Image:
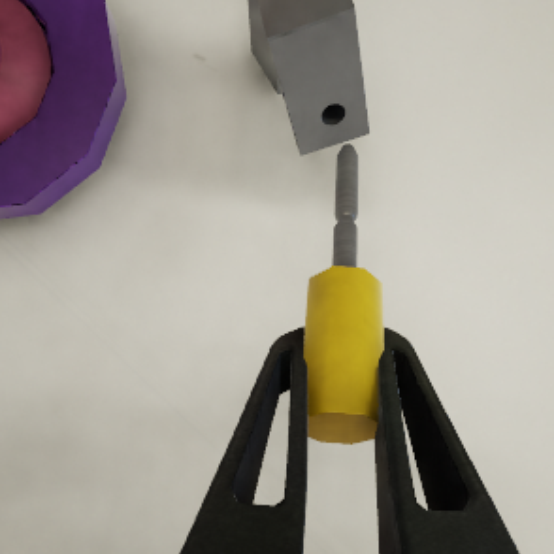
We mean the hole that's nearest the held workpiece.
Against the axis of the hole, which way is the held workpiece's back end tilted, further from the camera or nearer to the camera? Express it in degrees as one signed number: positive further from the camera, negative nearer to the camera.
-7

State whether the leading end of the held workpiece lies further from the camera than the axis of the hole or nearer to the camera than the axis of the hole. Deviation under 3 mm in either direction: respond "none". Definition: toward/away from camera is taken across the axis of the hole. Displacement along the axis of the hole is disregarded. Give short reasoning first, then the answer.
Leading end at (347, 148), hole at (333, 114)
Gap along the axis ≈ 11.5 mm
Pushed straight in, it lands at (339, 118)
Its miss has a component of 5.8 px further from the camera
Scale that way ≈ 2.85 px/mm
Offset = 5.8 / 2.85 = 2.0 mm
Answer: none

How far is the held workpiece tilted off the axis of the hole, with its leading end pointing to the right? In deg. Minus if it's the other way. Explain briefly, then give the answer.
Leading end at (347, 148)
50 mm back along its center line: (343, 297)
If it were straight, that would be at (393, 300)
The difference has a component of 45.7 px to the left
At about 4.33 px/mm, that's 45.7 / 4.33 = 10.6 mm
Its back end leans asin(10.6 / 50) = 12° that way, so its leading end points to the right
Answer: 12
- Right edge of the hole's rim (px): (345, 110)
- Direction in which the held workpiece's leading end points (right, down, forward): [0.07, -0.89, 0.46]
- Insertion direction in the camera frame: [-0.17, -0.90, 0.41]
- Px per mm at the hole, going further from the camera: 2.9
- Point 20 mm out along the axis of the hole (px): (348, 167)
